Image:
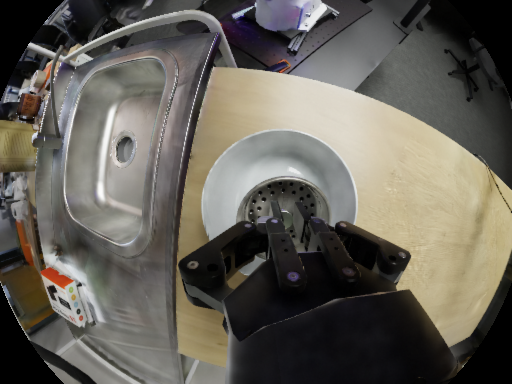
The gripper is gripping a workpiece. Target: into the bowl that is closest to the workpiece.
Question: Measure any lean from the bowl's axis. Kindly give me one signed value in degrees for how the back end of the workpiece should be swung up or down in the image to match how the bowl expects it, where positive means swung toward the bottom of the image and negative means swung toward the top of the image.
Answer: -14°
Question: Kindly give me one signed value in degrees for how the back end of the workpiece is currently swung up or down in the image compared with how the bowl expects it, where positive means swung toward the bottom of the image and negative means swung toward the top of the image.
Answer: +14°
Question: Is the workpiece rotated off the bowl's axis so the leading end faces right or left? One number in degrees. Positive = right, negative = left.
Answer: -3
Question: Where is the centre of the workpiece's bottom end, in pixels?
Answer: (282,212)
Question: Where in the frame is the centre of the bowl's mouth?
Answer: (280,210)
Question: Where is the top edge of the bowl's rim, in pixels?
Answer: (280,129)
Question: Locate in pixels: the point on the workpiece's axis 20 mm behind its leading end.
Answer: (284,222)
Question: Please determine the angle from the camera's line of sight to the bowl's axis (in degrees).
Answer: 11 degrees
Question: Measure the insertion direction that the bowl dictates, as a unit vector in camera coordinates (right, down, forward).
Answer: [0.10, -0.08, 0.99]
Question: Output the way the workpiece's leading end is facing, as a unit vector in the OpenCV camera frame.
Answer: [0.04, -0.33, 0.94]
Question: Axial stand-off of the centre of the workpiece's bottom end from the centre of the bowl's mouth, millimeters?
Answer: Can't tell exactly from nearly end-on: probably 18 to 39 mm. A side view would settle it.
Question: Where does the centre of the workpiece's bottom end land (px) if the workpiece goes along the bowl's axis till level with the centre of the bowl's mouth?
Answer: (281,208)
